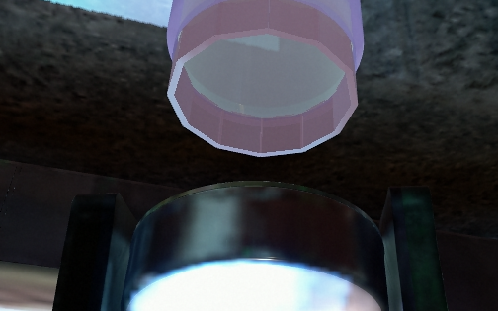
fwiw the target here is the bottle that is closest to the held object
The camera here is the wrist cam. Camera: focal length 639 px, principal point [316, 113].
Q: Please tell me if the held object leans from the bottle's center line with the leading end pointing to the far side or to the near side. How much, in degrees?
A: 0°
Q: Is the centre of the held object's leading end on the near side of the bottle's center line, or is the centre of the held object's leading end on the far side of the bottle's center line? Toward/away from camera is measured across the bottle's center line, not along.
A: far side
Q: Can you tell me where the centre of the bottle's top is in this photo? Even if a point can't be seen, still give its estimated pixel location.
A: [263, 99]
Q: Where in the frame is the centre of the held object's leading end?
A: [259, 250]
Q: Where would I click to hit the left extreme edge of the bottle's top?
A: [168, 95]
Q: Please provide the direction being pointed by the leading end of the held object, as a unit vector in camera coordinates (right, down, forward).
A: [-0.02, -0.75, 0.66]
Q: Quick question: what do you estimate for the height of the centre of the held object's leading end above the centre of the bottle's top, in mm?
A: 30.6 mm
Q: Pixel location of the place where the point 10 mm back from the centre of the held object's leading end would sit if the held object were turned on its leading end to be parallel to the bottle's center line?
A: [257, 303]
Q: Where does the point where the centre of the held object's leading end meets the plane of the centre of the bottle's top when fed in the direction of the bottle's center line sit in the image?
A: [265, 121]
